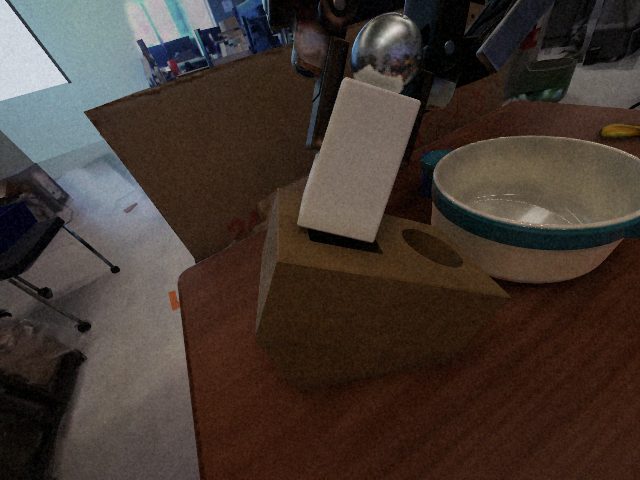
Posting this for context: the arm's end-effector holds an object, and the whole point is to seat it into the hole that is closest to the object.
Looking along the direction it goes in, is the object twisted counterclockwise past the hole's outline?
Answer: No.

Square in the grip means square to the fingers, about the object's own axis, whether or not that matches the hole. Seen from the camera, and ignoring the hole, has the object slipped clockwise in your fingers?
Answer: Yes

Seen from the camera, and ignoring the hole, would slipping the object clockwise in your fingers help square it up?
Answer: No

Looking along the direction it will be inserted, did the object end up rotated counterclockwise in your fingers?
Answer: No

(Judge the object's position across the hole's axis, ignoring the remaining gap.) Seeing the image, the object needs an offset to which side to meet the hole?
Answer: The right

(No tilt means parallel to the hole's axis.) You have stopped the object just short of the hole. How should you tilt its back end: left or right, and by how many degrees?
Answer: Right, 3.4°

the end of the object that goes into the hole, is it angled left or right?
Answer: right

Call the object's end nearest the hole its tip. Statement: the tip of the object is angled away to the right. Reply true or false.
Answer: true
